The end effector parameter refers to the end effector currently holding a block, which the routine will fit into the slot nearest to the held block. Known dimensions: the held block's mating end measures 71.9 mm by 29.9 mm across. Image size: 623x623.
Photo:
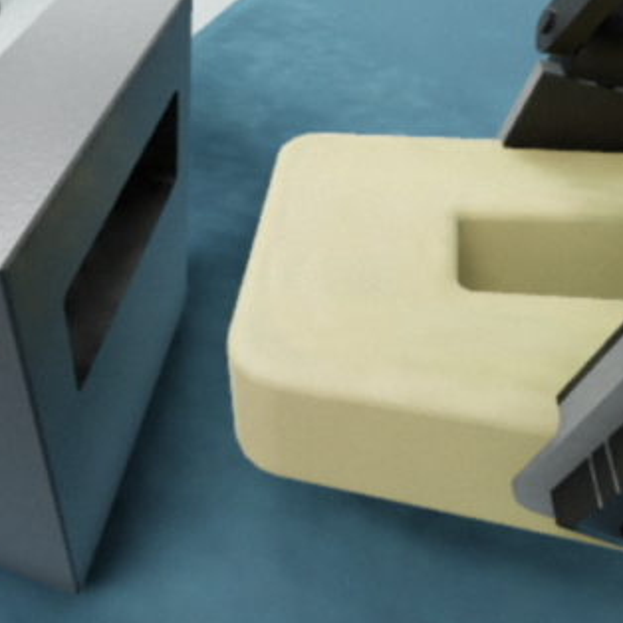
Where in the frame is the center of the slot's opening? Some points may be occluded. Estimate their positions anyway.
(133, 224)
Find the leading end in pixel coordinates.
(258, 276)
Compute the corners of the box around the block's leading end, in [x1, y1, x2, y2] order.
[221, 138, 282, 447]
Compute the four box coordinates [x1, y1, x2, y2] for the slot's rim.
[62, 85, 178, 396]
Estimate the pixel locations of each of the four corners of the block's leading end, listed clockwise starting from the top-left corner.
(280, 138), (282, 231), (231, 447), (221, 347)
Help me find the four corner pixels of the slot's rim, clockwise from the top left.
(178, 85), (177, 178), (78, 396), (62, 298)
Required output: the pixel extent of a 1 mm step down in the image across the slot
4.4
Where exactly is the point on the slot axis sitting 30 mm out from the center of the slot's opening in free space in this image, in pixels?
(264, 252)
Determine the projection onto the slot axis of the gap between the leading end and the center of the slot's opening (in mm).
30.0
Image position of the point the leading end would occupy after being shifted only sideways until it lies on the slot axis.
(264, 252)
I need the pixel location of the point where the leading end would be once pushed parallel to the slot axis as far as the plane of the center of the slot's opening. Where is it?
(126, 246)
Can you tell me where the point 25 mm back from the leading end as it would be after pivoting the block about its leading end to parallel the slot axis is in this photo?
(381, 304)
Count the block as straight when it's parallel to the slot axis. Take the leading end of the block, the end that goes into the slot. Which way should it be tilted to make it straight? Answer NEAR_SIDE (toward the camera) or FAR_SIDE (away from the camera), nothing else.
NEAR_SIDE
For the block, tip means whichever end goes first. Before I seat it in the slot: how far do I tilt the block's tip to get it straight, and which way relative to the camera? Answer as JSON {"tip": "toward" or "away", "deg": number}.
{"tip": "toward", "deg": 5}
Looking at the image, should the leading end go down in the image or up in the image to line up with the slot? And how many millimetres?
5.3 mm up
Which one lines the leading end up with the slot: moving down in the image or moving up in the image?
Up
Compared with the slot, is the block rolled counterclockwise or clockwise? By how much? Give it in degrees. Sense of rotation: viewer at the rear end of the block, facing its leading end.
1° clockwise
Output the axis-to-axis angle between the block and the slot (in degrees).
7
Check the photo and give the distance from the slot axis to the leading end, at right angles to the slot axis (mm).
5.5
